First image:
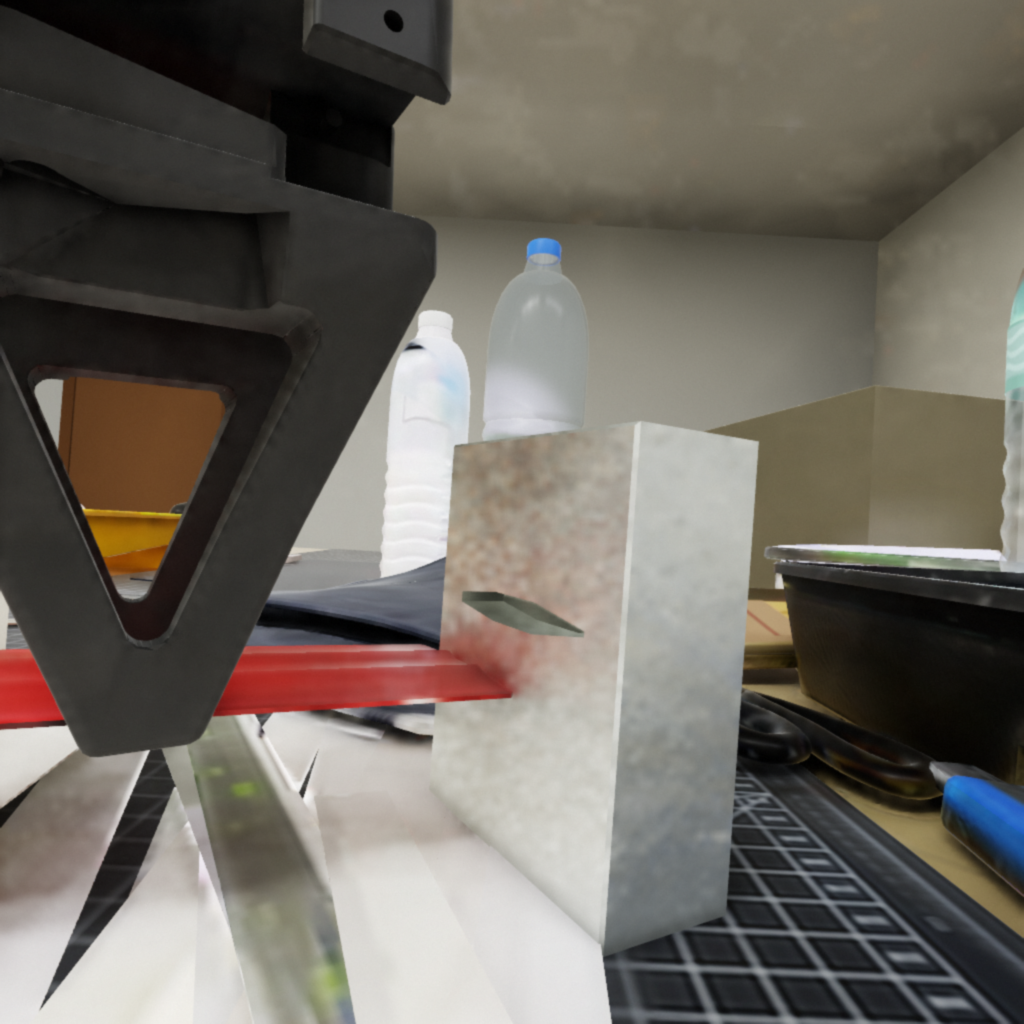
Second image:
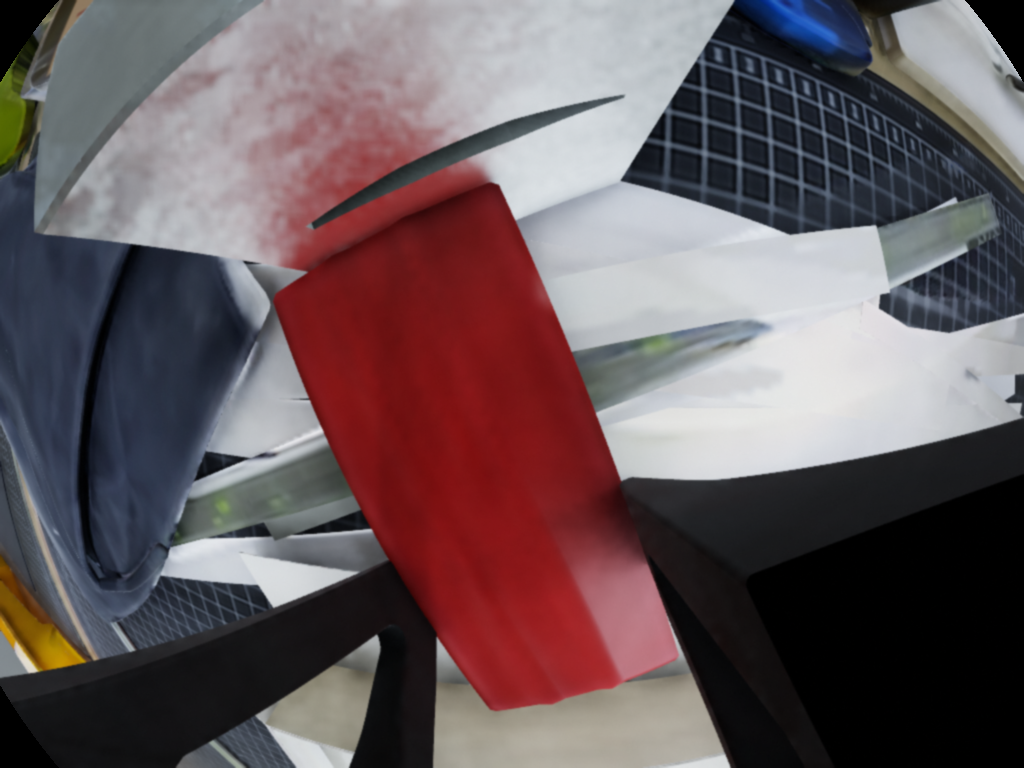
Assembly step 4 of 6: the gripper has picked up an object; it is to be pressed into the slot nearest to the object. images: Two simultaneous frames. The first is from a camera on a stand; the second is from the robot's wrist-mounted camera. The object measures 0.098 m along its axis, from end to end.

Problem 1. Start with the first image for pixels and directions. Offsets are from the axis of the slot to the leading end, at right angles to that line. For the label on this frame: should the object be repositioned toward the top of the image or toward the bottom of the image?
Top

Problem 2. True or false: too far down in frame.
True

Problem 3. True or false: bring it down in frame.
False

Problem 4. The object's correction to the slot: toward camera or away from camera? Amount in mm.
Toward camera, 21.4 mm.
